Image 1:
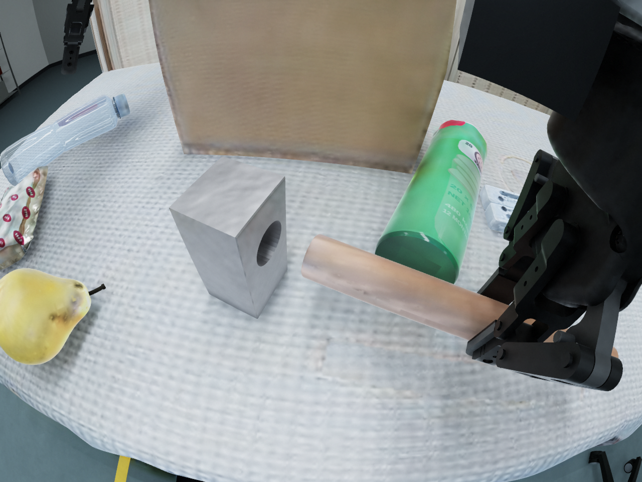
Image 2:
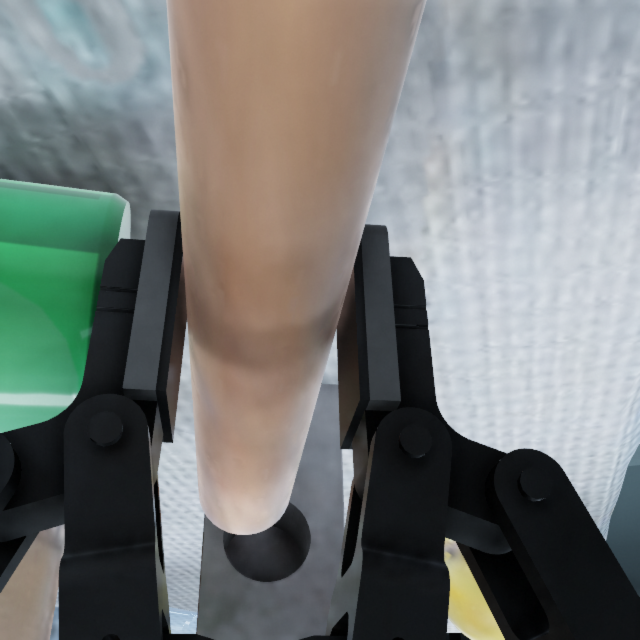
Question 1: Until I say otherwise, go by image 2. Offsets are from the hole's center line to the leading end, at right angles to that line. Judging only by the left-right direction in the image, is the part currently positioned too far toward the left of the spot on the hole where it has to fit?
Yes

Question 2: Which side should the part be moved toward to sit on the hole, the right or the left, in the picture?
right

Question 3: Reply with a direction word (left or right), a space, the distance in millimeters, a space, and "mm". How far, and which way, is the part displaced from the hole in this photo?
left 9.6 mm

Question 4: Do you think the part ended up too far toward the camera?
No

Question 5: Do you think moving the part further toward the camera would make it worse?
No

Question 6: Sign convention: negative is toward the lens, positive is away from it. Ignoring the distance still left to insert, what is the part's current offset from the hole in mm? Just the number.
7.0
